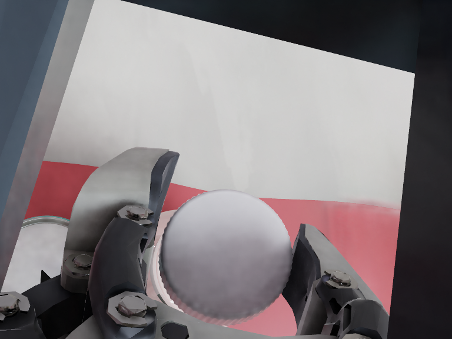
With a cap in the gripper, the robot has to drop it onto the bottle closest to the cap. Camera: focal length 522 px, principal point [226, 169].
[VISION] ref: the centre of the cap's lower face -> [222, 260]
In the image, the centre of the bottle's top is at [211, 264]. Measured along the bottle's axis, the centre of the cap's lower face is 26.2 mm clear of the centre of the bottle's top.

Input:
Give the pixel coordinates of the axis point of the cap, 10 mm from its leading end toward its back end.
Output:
[226, 252]
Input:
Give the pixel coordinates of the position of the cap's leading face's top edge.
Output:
[221, 199]
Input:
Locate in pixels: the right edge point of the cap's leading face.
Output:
[284, 259]
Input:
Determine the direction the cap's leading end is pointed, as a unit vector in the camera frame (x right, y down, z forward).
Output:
[-0.13, 0.39, 0.91]
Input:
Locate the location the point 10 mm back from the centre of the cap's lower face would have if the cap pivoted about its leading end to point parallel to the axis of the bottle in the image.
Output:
[228, 258]
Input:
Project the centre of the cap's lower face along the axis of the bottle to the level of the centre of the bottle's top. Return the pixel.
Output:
[209, 263]
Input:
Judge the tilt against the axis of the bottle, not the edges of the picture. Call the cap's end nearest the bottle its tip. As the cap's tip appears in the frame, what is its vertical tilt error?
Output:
Tip tilted down
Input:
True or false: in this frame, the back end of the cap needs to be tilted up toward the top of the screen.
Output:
False
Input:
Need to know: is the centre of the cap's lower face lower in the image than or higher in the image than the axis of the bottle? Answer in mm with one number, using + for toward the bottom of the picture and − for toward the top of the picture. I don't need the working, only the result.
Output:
-0.1
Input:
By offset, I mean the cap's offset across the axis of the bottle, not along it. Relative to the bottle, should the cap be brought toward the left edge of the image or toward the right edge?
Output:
It should be brought toward the right edge.
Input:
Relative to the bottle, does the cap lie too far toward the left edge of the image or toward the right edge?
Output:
It lies too far toward the left edge.
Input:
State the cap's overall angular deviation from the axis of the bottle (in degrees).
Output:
11°
